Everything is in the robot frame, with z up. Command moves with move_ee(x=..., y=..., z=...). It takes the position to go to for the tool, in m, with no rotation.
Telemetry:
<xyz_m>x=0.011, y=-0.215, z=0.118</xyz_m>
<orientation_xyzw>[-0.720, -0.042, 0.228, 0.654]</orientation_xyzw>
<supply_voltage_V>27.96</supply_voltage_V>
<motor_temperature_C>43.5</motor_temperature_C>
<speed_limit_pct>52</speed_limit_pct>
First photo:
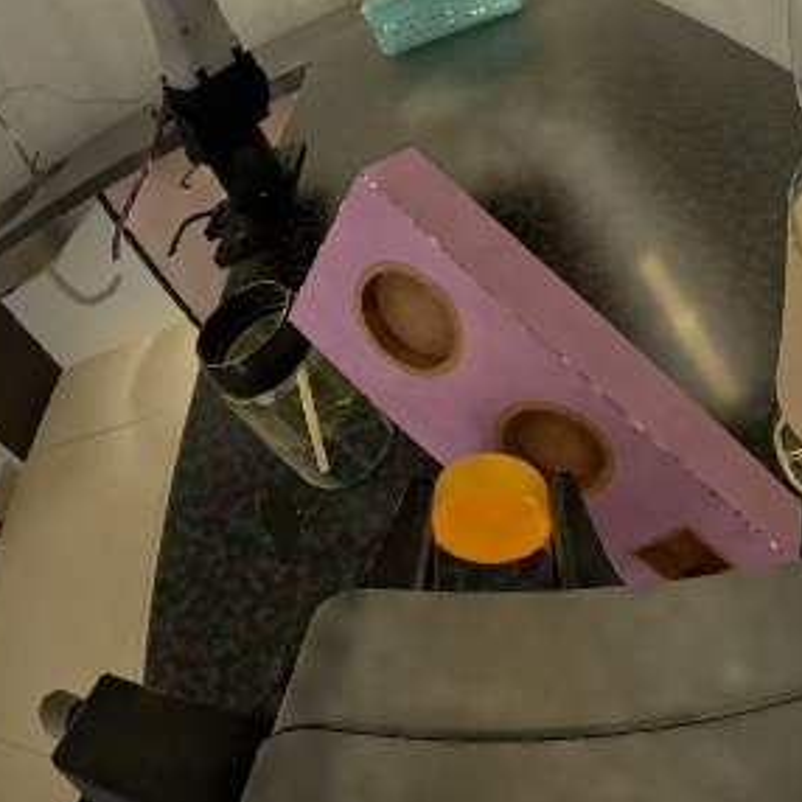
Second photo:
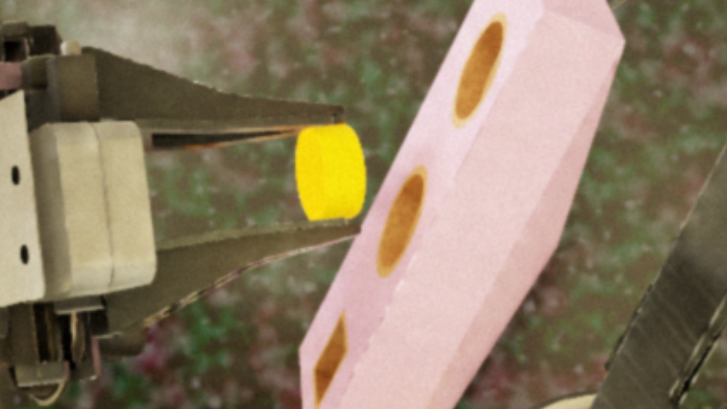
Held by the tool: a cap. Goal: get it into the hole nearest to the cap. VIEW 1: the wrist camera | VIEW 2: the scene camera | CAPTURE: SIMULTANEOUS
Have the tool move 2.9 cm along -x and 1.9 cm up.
move_ee(x=-0.018, y=-0.215, z=0.137)
